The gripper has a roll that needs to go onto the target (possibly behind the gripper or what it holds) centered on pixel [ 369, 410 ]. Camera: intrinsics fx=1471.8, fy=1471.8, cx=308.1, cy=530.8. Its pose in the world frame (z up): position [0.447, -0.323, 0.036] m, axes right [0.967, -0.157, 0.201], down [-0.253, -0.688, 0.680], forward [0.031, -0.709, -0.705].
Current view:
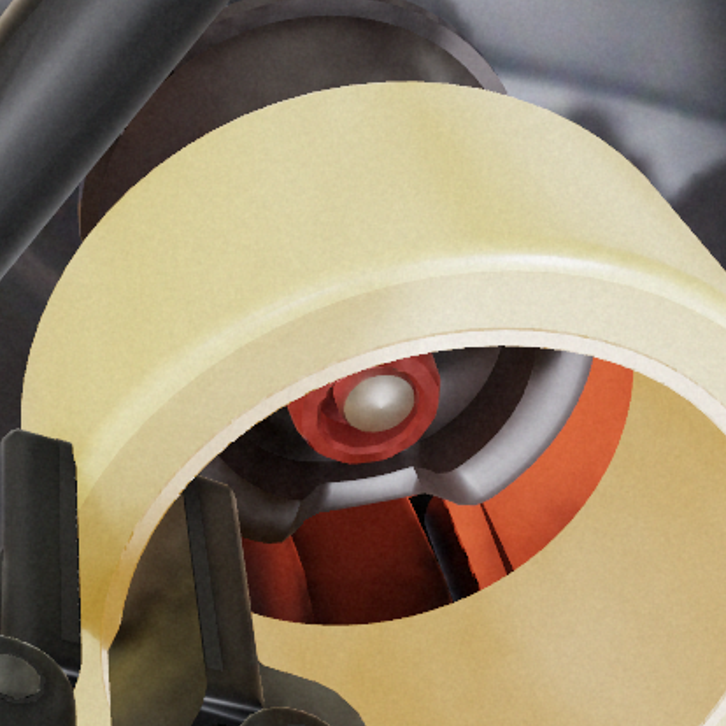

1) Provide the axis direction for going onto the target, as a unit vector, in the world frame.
[0.00, 0.00, -1.00]

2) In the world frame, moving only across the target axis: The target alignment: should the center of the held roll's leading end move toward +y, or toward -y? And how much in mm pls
-y, 10.2 mm

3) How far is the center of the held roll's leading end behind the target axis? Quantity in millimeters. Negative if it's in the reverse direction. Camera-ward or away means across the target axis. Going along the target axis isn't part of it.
-10.2

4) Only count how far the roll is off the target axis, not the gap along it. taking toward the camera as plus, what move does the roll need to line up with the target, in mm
-10.2 mm

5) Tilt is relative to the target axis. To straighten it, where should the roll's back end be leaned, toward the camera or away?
It should be leaned away from the camera.

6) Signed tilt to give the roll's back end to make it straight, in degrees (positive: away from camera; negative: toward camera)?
+8°

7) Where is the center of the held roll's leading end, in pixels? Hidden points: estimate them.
(372, 417)

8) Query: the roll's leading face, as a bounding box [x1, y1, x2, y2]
[23, 79, 704, 676]

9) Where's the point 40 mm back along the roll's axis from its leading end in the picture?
(434, 591)

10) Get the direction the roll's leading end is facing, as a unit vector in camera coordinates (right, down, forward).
[-0.15, -0.59, 0.80]

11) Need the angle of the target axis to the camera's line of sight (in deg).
41 deg

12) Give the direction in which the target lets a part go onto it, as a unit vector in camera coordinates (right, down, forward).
[-0.20, -0.68, 0.70]

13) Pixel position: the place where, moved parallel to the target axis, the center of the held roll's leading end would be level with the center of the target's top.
(352, 362)

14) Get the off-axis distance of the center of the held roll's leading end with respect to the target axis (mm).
10.2 mm
